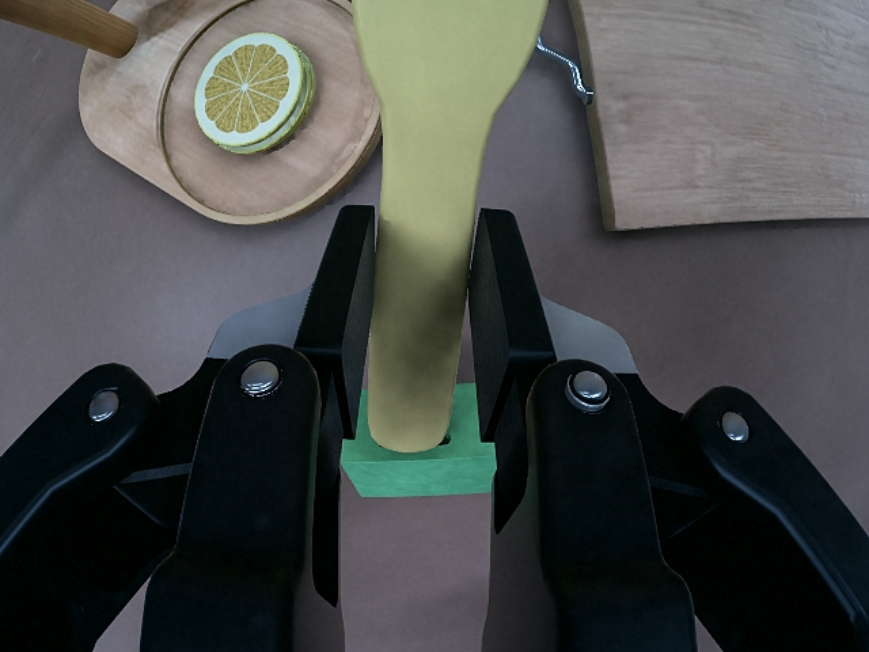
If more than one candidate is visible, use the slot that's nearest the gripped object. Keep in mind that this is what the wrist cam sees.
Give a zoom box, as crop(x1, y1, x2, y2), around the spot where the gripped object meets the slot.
crop(260, 280, 540, 560)
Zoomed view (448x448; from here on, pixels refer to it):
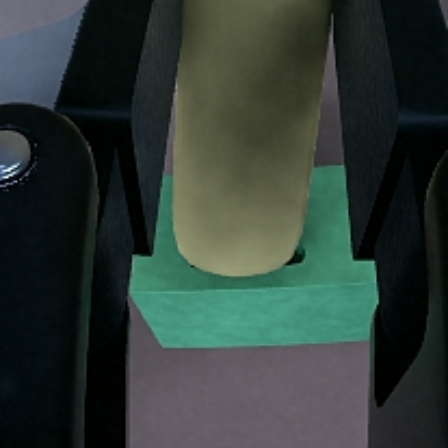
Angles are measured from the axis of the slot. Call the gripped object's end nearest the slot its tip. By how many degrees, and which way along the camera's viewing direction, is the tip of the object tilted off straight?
4° away from the camera
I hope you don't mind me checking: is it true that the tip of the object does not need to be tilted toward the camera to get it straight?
No
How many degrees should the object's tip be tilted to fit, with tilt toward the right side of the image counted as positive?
10°
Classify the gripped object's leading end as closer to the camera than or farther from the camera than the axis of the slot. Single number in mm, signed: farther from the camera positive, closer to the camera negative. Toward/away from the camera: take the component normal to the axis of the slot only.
-3.9
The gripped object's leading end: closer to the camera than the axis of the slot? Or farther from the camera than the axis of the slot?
Closer
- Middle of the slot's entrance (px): x=246, y=257
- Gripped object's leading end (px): x=234, y=271
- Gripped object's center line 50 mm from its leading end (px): x=248, y=114
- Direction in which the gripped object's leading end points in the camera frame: [-0.10, 0.70, 0.71]
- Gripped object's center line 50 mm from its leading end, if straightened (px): x=185, y=109
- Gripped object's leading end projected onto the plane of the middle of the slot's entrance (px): x=235, y=276
